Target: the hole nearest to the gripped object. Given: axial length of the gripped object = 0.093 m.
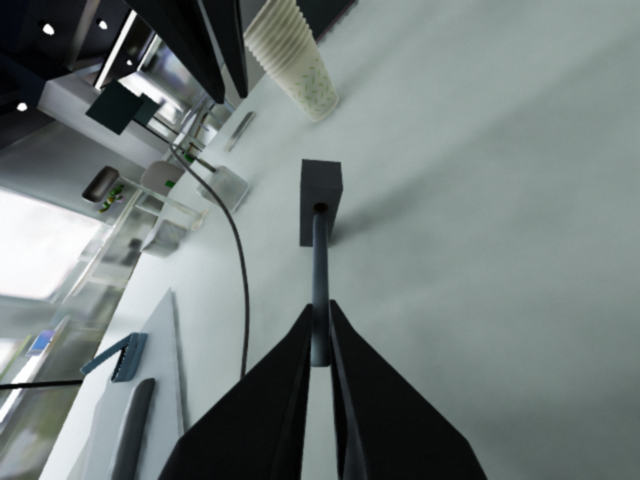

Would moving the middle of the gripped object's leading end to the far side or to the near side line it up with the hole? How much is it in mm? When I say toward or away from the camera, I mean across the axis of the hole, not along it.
8.5 mm to the near side

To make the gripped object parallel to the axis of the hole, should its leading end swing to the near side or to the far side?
Near side

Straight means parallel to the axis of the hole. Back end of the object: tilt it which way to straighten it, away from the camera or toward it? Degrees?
Away from the camera, 3°

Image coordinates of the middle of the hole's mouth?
[320, 207]

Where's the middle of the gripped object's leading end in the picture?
[320, 216]

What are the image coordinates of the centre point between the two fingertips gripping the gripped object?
[321, 310]

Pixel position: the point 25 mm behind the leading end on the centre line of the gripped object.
[320, 245]

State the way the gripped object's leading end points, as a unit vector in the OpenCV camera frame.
[0.00, -0.83, 0.56]

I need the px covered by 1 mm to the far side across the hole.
0.9

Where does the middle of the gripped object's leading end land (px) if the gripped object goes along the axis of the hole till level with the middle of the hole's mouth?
[320, 215]

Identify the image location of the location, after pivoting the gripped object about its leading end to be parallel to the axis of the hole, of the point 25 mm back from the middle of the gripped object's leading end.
[320, 246]
